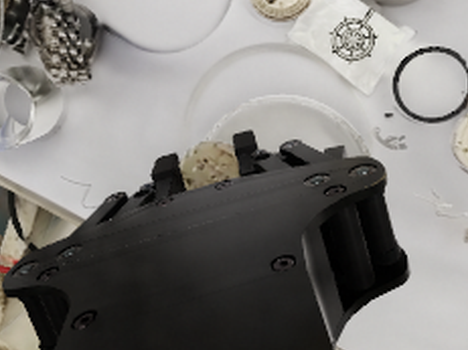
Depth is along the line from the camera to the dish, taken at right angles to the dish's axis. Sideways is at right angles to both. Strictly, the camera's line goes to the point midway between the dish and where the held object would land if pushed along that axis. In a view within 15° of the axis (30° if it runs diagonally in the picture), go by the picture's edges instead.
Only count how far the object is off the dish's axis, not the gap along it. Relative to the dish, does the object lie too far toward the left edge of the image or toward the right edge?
It lies too far toward the left edge.
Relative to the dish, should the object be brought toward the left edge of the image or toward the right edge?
It should be brought toward the right edge.
